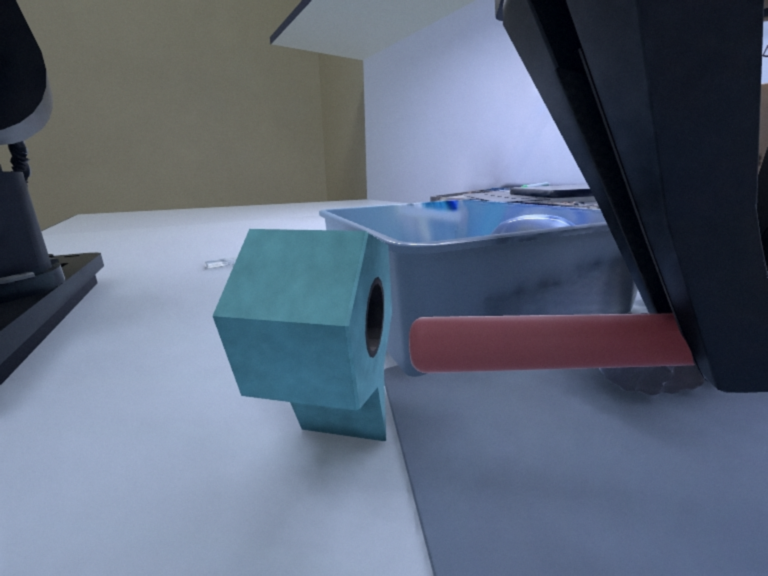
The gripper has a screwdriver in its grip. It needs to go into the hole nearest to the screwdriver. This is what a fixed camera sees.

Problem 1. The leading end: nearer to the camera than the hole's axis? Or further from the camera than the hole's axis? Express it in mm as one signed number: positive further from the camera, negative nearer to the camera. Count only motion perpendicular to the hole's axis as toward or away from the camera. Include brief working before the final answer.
Leading end at (410, 345), hole at (375, 317)
Gap along the axis ≈ 9.3 mm
Pushed straight in, it lands at (368, 341)
Its miss has a component of 5.2 px nearer to the camera
Scale that way ≈ 1.01 px/mm
Offset = 5.2 / 1.01 = 5.1 mm
=> -5.1

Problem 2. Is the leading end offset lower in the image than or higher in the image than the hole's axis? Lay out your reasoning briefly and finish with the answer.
Leading end at (410, 345), hole at (375, 317)
Gap along the axis ≈ 9.3 mm
Pushed straight in, it lands at (368, 341)
Its miss has a component of 24.9 px toward the bottom of the picture
Scale that way ≈ 4.41 px/mm
Offset = 24.9 / 4.41 = 5.6 mm
=> Lower

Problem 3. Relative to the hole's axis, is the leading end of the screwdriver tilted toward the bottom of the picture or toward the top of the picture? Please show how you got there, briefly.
Leading end at (410, 345)
30 mm back along its center line: (561, 342)
If it were straight, that would be at (561, 357)
The difference has a component of 14.9 px toward the top of the picture
At about 5.12 px/mm, that's 14.9 / 5.12 = 2.9 mm
Its back end leans asin(2.9 / 30) = 6° that way, so its leading end points toward the bottom of the picture
=> Down
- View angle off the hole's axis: 77°
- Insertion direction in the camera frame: [-0.98, -0.05, 0.21]
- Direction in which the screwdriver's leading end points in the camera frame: [-0.98, 0.05, 0.19]
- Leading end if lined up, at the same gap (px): (415, 319)
